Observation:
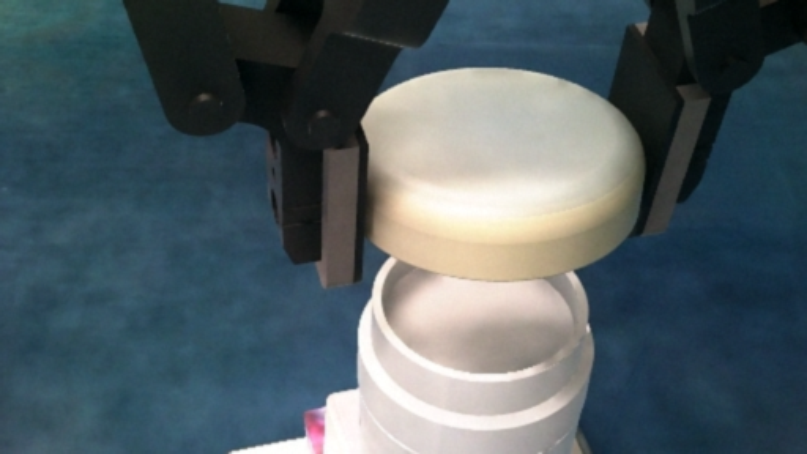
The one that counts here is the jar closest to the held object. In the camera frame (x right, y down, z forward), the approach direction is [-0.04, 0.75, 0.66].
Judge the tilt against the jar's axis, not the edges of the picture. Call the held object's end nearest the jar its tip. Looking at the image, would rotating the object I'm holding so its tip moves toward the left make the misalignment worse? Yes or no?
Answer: No
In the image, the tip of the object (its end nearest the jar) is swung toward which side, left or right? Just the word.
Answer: right
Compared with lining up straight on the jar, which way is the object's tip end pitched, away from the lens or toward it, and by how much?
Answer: Toward the lens, 6°
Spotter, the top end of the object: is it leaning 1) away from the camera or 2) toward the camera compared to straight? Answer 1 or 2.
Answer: 1
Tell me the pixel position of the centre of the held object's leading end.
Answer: x=490, y=193
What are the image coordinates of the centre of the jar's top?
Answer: x=480, y=299
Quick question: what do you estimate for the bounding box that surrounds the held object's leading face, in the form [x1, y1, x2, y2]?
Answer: [344, 119, 638, 283]
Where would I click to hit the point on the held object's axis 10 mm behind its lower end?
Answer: x=493, y=147
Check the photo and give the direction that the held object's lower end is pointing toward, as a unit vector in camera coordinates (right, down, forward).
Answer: [0.00, 0.82, 0.58]
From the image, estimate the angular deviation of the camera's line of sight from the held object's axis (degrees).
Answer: 57°
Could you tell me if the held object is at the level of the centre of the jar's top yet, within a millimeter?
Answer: No
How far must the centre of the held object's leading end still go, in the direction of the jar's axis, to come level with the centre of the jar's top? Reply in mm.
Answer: 28 mm
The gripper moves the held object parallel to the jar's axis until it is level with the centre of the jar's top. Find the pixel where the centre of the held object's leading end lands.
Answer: x=478, y=298
